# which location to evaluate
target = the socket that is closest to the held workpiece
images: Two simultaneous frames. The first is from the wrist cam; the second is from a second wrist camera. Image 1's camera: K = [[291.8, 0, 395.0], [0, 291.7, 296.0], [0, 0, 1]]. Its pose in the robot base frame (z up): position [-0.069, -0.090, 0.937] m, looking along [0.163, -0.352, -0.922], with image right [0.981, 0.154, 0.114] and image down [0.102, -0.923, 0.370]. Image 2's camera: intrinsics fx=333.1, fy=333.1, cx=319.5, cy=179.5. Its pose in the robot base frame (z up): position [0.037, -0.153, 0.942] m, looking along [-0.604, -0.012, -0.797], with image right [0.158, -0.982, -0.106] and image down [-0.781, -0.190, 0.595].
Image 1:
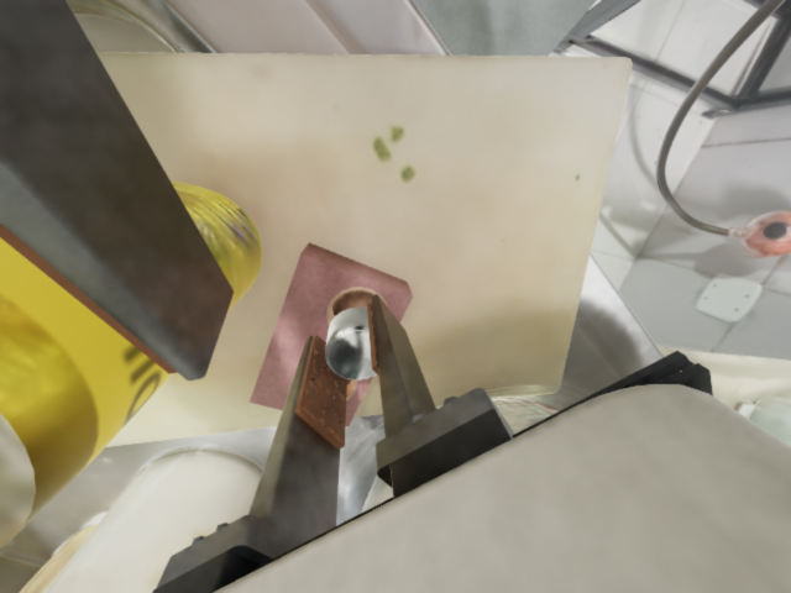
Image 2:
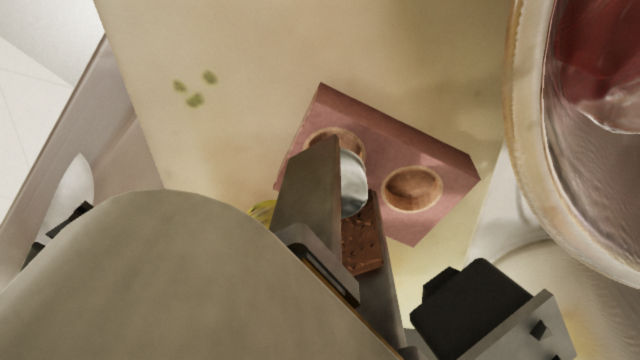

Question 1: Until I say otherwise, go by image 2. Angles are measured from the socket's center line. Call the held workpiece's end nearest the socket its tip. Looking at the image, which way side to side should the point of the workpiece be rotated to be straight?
Right

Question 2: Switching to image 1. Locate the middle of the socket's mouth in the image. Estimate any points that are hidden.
[358, 315]

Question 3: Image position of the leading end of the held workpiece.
[357, 333]

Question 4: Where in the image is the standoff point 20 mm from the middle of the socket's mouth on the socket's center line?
[358, 333]

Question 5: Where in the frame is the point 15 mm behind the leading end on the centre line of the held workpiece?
[358, 350]

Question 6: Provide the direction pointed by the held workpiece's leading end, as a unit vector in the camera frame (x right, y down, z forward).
[-0.12, -0.43, 0.89]

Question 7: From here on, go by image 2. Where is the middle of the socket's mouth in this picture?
[333, 155]

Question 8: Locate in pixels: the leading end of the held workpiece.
[335, 172]

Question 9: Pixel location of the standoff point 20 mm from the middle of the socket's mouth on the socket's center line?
[330, 177]

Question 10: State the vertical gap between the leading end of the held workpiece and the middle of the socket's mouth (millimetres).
16 mm

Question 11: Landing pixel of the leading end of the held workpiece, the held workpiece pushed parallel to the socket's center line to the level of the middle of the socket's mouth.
[337, 156]

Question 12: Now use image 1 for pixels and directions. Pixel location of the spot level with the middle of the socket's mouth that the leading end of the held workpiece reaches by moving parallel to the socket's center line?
[358, 319]
